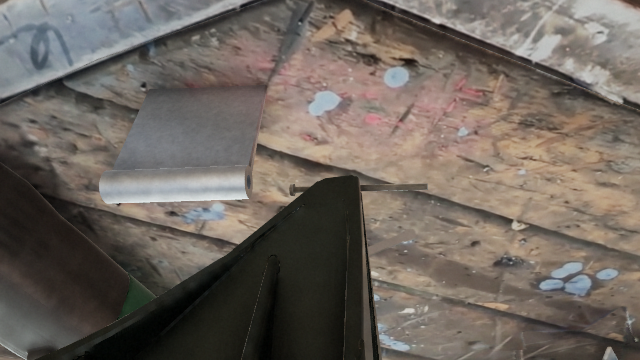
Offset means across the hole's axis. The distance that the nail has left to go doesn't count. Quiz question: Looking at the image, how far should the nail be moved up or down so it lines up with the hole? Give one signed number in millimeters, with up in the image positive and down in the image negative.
+3.0 mm
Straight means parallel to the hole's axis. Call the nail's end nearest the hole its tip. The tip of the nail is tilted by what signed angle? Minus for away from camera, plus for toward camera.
-7°
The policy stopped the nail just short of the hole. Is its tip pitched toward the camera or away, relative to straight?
Its tip is pitched away from the camera.
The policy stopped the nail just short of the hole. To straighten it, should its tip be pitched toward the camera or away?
Its tip should be pitched toward the camera.
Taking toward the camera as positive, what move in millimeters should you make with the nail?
-3.0 mm
